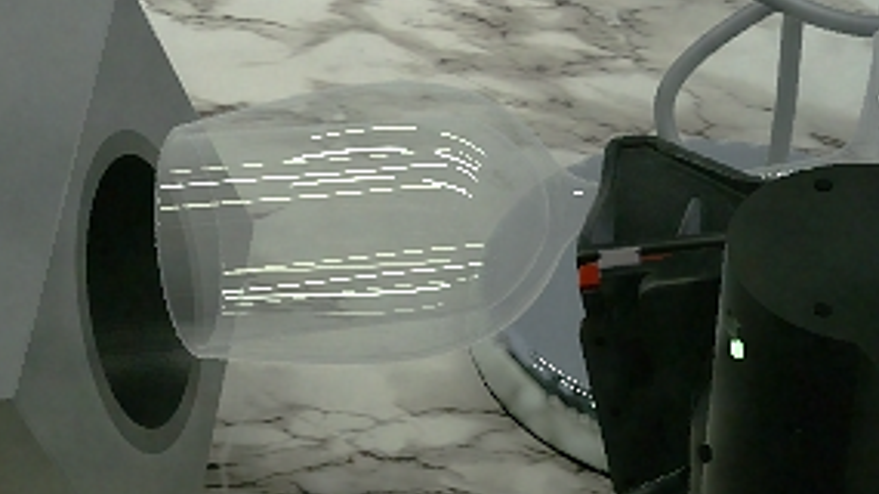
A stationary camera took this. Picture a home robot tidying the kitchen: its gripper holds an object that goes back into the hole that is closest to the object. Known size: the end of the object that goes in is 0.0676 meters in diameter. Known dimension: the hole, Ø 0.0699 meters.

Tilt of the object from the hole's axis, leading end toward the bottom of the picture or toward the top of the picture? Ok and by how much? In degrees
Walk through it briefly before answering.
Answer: Leading end at (189, 241)
50 mm back along its center line: (380, 222)
If it were straight, that would be at (375, 221)
The difference has a component of 1.3 px toward the bottom of the picture
At about 4.02 px/mm, that's 1.3 / 4.02 = 0.3 mm
Its tail end leans asin(0.3 / 50) = 0° that way
So: 0 degrees
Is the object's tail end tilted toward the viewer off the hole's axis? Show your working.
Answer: If it were straight, the object would be seen about 68° from end-on
It's seen about 74° from end-on
Its tail end leans 74 - 68 = 6° away from the viewer, so its leading end points toward the viewer
So: no
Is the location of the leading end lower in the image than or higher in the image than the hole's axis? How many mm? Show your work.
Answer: Leading end at (189, 241), hole at (142, 291)
Gap along the axis ≈ 13.3 mm
Pushed straight in, it lands at (140, 246)
Its miss has a component of 44.4 px toward the top of the picture
Scale that way ≈ 3.94 px/mm
Offset = 44.4 / 3.94 = 11.3 mm
So: higher, 11.3 mm
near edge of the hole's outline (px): (87, 297)
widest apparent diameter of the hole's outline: 275 px
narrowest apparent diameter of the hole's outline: 105 px
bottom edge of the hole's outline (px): (156, 428)
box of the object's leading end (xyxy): [154, 126, 221, 357]
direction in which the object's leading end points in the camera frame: [-0.97, 0.10, 0.20]
